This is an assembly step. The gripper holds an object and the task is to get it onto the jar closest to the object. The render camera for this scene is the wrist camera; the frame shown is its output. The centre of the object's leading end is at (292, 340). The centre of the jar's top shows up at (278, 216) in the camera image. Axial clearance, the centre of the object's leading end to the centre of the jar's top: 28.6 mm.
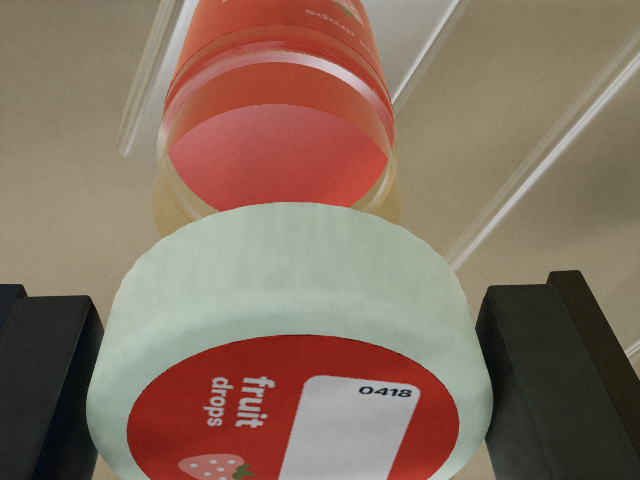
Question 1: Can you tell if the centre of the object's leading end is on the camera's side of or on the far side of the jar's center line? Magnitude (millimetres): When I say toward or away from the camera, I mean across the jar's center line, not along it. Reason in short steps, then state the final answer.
Leading end at (292, 340), jar at (278, 216)
Gap along the axis ≈ 28.6 mm
Pushed straight on, it lands at (293, 226)
Its miss has a component of 9.8 px away from the camera
Scale that way ≈ 4.05 px/mm
Offset = 9.8 / 4.05 = 2.4 mm
Final answer: far side, 2.4 mm

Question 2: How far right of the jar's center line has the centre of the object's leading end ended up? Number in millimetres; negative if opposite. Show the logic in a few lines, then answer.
Leading end at (292, 340), jar at (278, 216)
Gap along the axis ≈ 28.6 mm
Pushed straight on, it lands at (293, 226)
Its miss has a component of 15.0 px right
Scale that way ≈ 5.19 px/mm
Offset = 15.0 / 5.19 = 2.9 mm
Final answer: +2.9

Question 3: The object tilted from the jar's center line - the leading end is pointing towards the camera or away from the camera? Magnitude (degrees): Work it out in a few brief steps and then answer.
Leading end at (292, 340)
10 mm back along its center line: (292, 393)
If it were straight, that would be at (291, 394)
The difference has a component of 0.4 px towards the camera
At about 4.09 px/mm, that's 0.4 / 4.09 = 0.1 mm
Its rear end leans asin(0.1 / 10) = 1° that way, so its leading end points away from the camera
Final answer: away, 1°
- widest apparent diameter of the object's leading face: 356 px
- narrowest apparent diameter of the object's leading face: 237 px
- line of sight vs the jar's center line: 38°
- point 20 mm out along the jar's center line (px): (275, 290)
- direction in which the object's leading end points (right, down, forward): [-0.04, -0.64, 0.76]
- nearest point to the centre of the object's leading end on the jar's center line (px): (273, 330)
